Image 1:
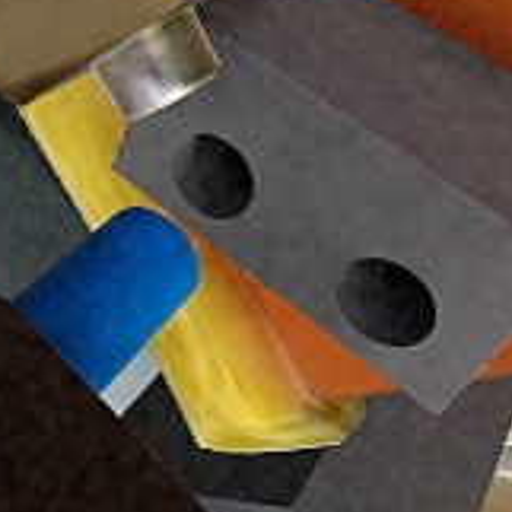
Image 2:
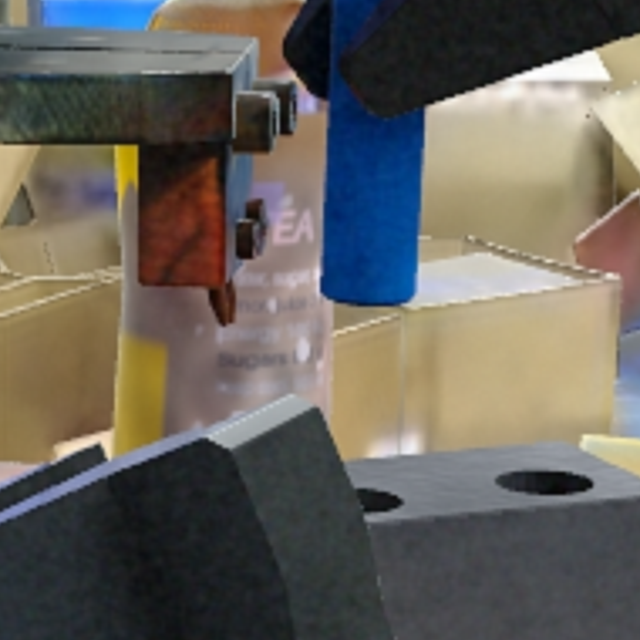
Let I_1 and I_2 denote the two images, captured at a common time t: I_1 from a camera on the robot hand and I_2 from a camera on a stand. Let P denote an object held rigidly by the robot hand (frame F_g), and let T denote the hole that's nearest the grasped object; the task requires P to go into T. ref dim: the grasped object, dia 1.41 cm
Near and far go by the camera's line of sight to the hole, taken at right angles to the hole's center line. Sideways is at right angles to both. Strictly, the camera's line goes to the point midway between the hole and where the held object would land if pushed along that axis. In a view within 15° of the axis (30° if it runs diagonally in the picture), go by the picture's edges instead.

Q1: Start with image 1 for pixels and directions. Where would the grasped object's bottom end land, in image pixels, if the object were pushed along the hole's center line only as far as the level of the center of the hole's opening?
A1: (254, 163)

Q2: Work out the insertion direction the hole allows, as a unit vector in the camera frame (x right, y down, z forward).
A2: [0.57, -0.35, 0.74]

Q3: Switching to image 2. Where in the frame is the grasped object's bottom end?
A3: (367, 298)

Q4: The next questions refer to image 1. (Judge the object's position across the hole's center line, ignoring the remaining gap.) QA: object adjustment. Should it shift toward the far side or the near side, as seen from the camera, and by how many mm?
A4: Far side, 8.1 mm

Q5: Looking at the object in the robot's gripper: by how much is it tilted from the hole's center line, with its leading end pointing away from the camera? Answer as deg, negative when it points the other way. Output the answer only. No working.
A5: -0.1

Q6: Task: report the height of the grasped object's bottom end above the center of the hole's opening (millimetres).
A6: 28.6 mm

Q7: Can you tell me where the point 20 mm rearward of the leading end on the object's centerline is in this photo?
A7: (61, 341)

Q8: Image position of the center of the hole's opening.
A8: (211, 177)

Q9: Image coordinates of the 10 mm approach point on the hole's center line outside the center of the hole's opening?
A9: (179, 204)

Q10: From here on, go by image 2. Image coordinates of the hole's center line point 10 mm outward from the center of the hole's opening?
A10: (354, 434)

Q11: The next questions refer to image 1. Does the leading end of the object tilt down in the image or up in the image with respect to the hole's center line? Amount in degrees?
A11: Up, 1.1 degrees

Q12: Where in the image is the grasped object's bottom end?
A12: (154, 252)

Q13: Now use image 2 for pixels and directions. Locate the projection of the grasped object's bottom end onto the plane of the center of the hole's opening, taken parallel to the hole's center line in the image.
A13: (362, 486)

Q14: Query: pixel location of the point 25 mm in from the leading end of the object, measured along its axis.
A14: (375, 129)

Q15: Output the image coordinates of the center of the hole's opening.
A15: (352, 500)

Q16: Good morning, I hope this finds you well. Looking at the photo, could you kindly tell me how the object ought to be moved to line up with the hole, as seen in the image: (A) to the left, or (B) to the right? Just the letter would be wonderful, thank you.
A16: A

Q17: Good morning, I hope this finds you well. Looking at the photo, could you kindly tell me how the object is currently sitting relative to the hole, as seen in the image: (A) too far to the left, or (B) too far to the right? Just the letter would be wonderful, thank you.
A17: B
